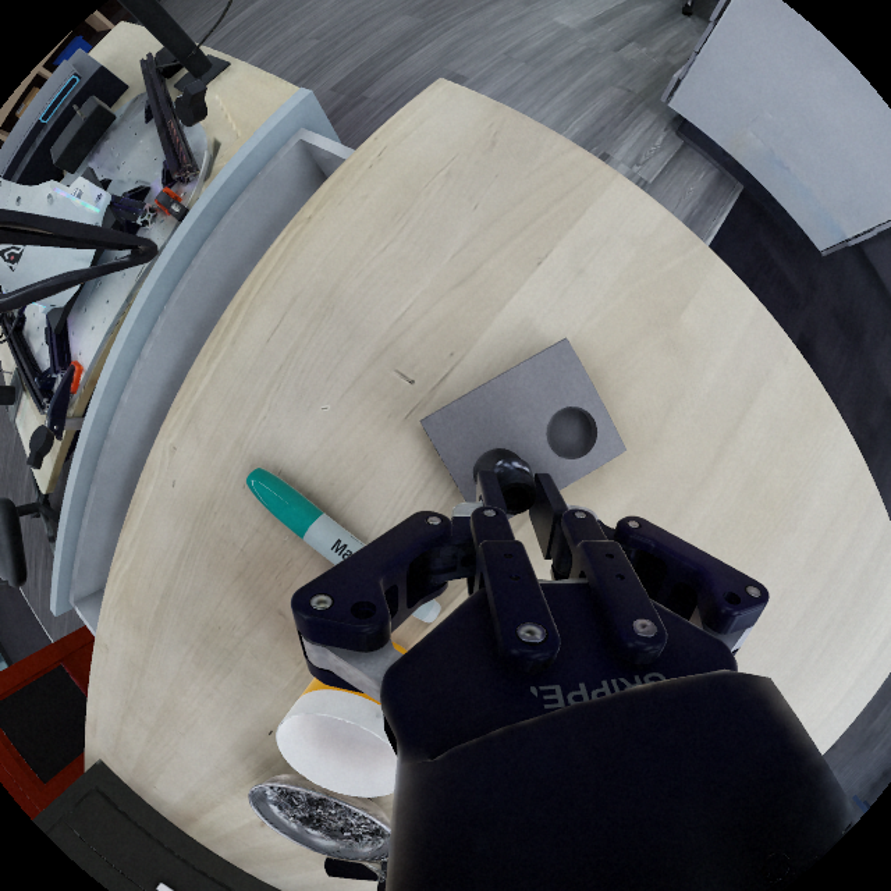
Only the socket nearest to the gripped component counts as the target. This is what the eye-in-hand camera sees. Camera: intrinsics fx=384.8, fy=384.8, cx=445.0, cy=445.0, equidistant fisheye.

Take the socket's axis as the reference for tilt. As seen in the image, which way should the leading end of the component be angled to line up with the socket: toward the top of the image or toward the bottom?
bottom

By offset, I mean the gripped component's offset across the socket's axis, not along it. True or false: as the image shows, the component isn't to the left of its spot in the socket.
True

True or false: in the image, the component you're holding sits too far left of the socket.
False
